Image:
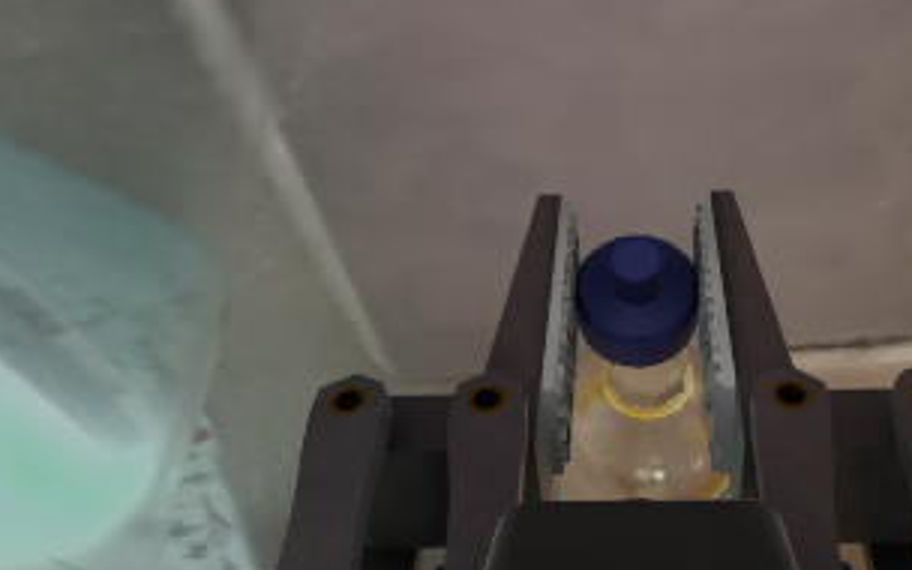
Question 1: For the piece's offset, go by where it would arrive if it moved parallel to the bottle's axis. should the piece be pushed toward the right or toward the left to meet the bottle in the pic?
toward the right
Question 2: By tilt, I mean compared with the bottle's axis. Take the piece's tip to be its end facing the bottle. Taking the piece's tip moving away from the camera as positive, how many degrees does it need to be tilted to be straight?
-6.1°
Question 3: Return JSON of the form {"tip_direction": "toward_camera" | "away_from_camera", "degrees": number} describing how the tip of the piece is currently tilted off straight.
{"tip_direction": "away_from_camera", "degrees": 6.1}
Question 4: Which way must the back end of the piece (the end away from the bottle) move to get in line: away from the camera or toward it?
Away from the camera
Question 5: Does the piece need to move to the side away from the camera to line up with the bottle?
Yes
